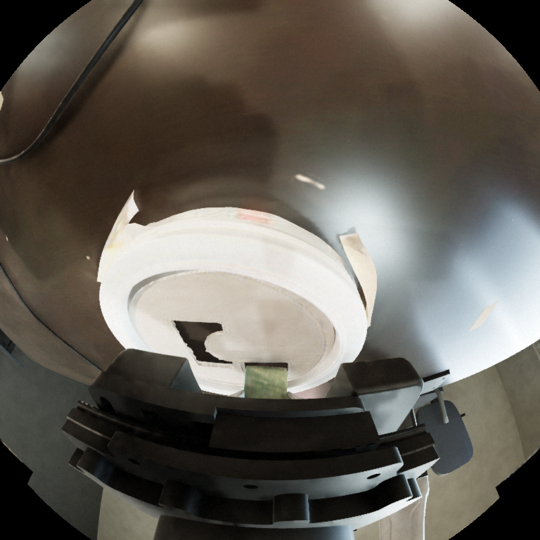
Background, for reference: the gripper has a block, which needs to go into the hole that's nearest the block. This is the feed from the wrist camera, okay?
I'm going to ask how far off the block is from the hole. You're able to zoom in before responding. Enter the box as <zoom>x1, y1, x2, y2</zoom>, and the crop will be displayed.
<zoom>210, 330, 310, 430</zoom>
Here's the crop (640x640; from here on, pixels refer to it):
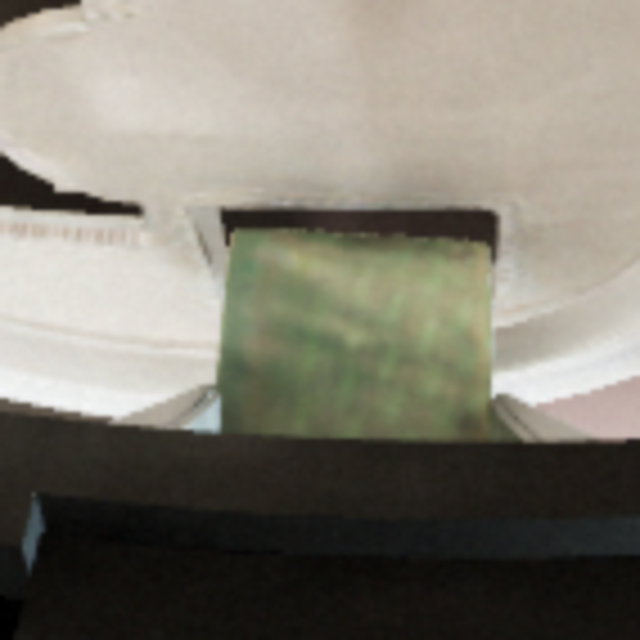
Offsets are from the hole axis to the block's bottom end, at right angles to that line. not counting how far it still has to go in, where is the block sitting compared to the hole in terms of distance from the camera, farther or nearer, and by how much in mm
nearer, 3.7 mm
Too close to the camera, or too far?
Too close.
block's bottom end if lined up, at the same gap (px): (351, 293)
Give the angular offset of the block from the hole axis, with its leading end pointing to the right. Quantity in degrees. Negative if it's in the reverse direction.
0.1
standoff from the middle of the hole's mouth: 3.4 mm
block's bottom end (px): (355, 281)
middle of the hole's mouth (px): (352, 269)
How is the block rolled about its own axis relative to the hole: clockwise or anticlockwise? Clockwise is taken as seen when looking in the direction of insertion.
clockwise
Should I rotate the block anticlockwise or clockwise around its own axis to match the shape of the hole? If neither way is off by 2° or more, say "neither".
anticlockwise
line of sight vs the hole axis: 65.5°
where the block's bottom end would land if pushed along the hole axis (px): (356, 257)
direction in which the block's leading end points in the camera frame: [0.03, -0.63, 0.78]
